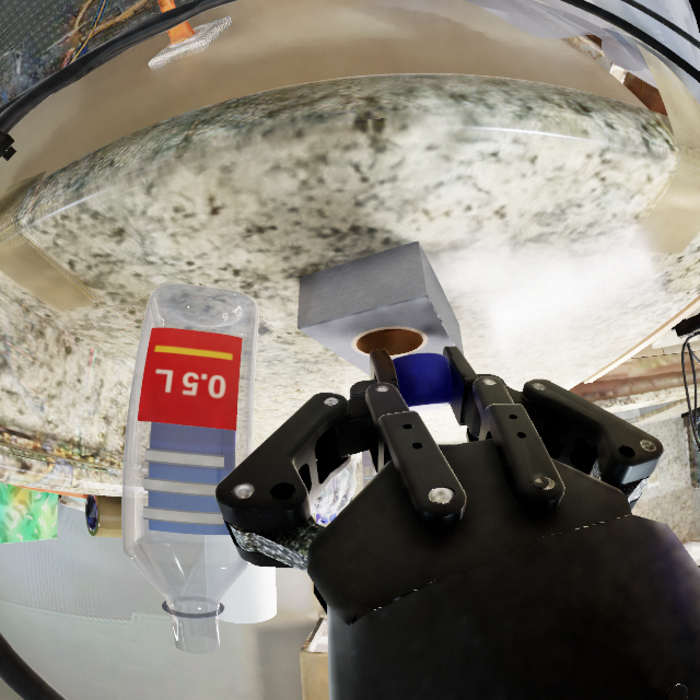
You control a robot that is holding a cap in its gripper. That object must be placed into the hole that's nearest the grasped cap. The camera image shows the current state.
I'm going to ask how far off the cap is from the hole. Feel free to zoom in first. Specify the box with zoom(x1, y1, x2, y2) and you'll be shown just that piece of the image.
zoom(330, 290, 540, 500)
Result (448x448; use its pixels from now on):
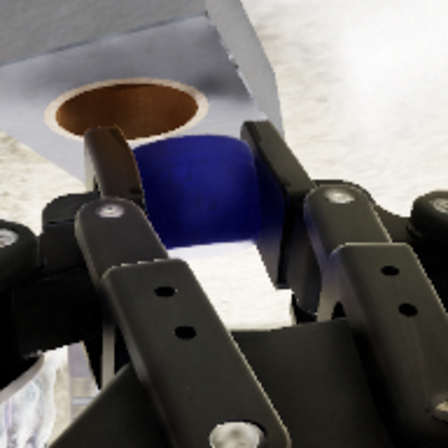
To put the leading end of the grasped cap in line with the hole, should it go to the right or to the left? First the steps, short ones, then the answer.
Leading end at [183, 151], hole at [126, 114]
Gap along the axis ≈ 10.4 mm
Pushed straight in, it lands at [179, 108]
Its miss has a component of 52.6 px to the right
Scale that way ≈ 4.39 px/mm
Offset = 52.6 / 4.39 = 12.0 mm
Final answer: Left
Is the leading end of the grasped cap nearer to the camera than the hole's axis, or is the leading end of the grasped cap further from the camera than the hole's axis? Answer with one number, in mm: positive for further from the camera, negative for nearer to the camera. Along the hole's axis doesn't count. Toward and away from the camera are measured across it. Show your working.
Leading end at [183, 151], hole at [126, 114]
Gap along the axis ≈ 10.4 mm
Pushed straight in, it lands at [179, 108]
Its miss has a component of 1.8 px nearer to the camera
Scale that way ≈ 1.73 px/mm
Offset = 1.8 / 1.73 = 1.0 mm
Final answer: -1.0
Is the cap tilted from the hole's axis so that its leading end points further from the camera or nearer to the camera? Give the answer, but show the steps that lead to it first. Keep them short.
If it were straight, the cap would be seen about 70° from end-on
It's seen about 76° from end-on
Its back end leans 76 - 70 = 6° further from the camera, so its leading end points nearer to the camera
Final answer: Nearer
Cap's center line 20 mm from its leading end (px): [192, 241]
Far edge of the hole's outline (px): [131, 140]
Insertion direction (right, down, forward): [-0.02, -0.92, 0.38]
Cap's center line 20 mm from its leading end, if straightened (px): [191, 239]
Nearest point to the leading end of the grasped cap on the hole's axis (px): [129, 157]
